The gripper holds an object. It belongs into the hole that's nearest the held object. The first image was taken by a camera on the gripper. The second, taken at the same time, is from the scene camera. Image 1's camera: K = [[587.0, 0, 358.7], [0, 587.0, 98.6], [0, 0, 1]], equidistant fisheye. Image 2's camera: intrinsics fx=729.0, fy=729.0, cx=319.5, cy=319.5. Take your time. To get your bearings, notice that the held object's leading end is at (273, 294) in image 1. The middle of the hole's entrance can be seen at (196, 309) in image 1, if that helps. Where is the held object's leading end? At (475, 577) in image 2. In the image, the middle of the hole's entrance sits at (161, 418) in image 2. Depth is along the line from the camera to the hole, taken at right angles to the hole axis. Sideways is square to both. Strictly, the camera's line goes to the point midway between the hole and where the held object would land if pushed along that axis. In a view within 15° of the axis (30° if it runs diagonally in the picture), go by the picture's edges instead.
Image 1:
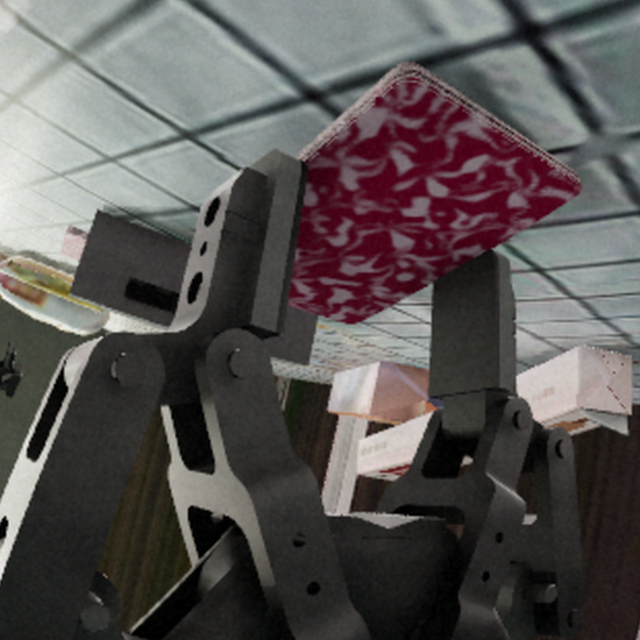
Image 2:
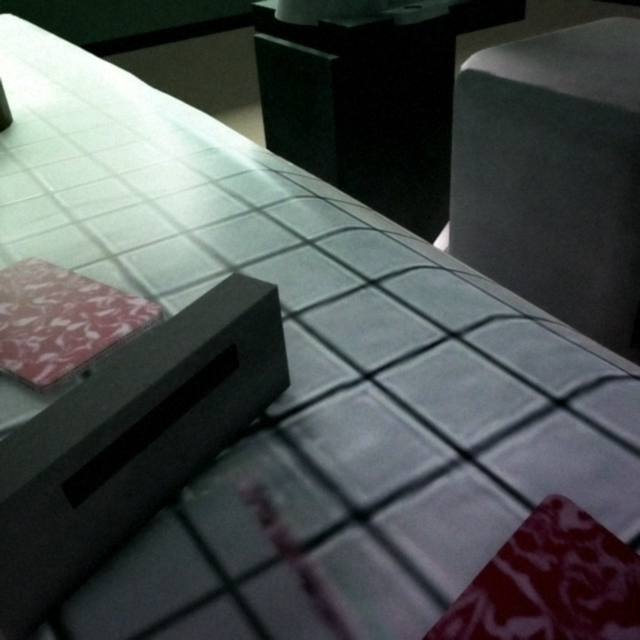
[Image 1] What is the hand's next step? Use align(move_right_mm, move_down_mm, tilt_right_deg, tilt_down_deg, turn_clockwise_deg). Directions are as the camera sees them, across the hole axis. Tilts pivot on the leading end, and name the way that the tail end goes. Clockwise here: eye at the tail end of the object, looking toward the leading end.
align(-3.4, -1.2, -13, 16, 1)
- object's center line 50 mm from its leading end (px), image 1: (387, 218)
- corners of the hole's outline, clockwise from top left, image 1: (129, 276), (265, 320), (261, 339), (123, 296)
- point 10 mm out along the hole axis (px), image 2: (189, 431)
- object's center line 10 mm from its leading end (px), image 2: (517, 615)
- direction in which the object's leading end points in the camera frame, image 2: [-0.71, -0.58, 0.40]
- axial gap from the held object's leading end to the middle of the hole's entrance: 89 mm
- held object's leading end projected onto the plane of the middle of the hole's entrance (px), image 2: (151, 425)
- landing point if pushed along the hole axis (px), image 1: (203, 313)
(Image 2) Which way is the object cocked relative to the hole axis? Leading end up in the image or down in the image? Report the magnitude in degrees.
up, 18°
